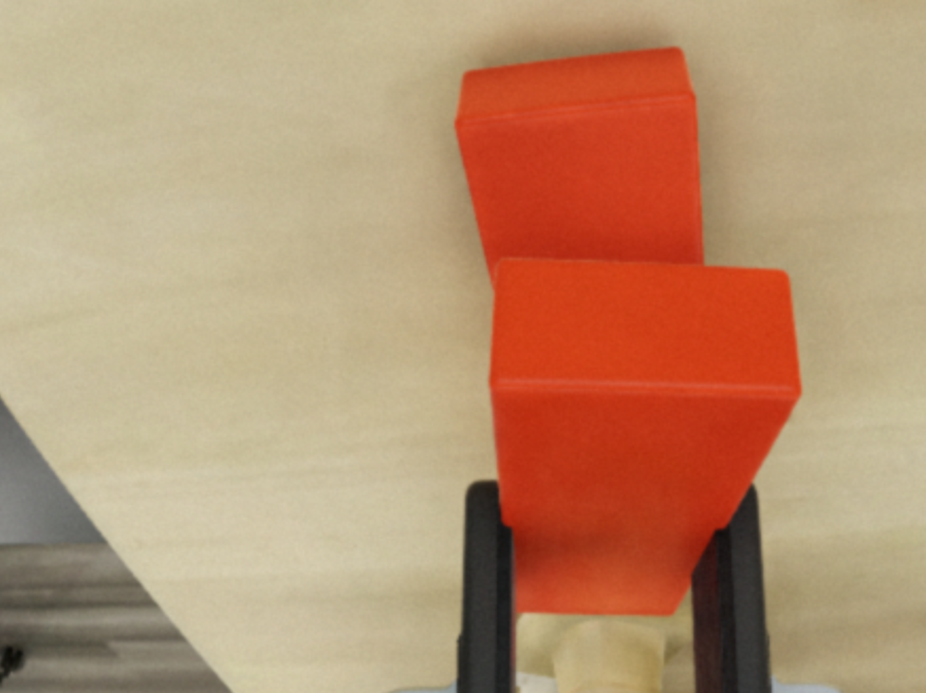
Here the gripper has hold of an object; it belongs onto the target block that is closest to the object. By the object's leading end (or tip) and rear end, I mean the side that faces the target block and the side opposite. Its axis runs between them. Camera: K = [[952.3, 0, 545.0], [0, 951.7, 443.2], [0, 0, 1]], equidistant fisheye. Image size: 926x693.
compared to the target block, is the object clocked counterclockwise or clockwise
clockwise

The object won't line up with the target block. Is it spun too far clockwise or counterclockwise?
It's spun 9° too far clockwise.

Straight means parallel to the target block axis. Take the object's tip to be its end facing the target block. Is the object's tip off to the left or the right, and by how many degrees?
The right, 3°

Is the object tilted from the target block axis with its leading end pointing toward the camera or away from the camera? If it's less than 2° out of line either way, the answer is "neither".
toward

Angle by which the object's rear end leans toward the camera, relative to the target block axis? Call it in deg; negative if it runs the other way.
-17

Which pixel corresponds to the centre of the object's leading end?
[612, 440]

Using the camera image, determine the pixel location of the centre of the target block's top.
[609, 369]

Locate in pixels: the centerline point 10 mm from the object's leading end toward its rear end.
[612, 508]

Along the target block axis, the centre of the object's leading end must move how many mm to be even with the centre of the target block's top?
14 mm

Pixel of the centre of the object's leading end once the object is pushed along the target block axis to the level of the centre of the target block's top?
[608, 371]

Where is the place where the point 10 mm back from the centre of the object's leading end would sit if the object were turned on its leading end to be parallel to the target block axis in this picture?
[615, 497]
